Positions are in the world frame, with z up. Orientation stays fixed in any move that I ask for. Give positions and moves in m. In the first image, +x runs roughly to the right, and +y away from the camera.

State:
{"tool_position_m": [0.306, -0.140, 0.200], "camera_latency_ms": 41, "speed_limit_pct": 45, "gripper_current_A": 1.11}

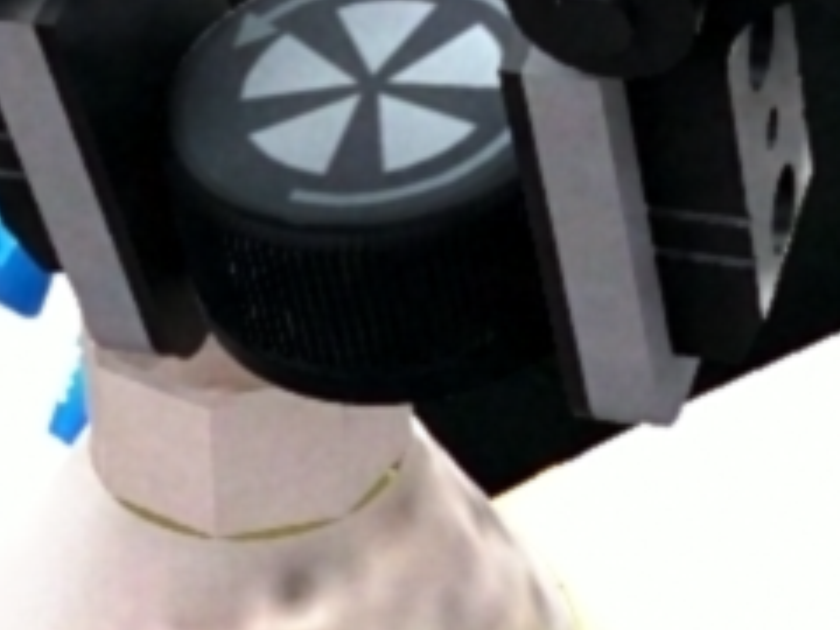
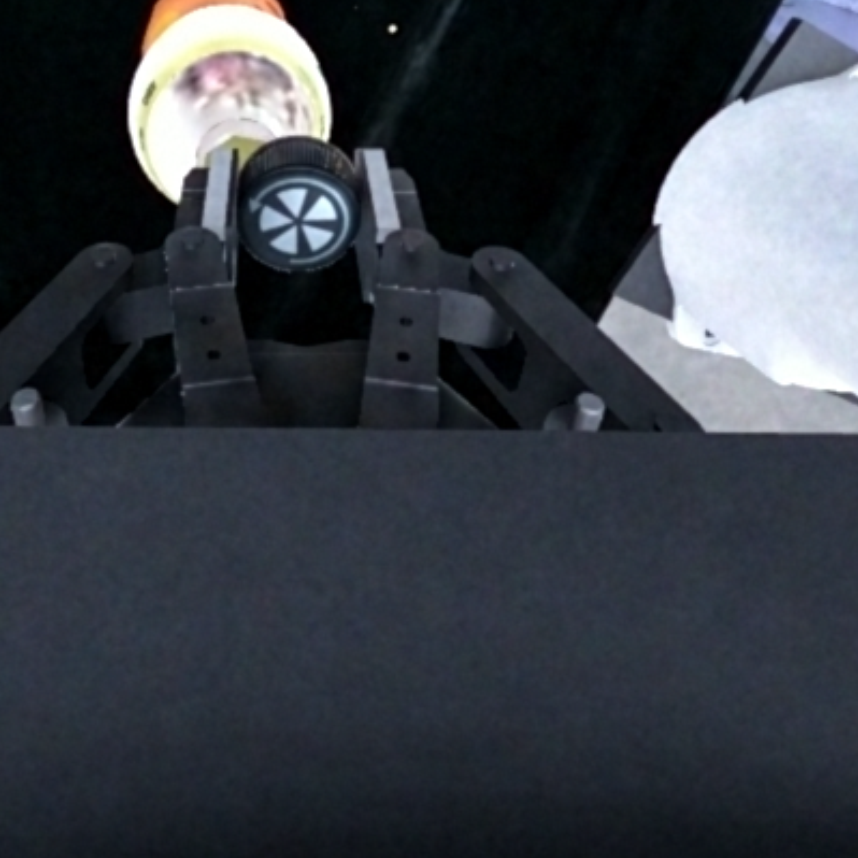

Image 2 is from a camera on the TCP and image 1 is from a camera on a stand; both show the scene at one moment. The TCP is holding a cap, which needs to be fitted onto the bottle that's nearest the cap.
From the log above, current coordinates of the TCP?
[0.306, -0.140, 0.200]
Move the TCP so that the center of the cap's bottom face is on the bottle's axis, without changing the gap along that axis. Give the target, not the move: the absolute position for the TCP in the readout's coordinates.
[0.294, -0.133, 0.200]
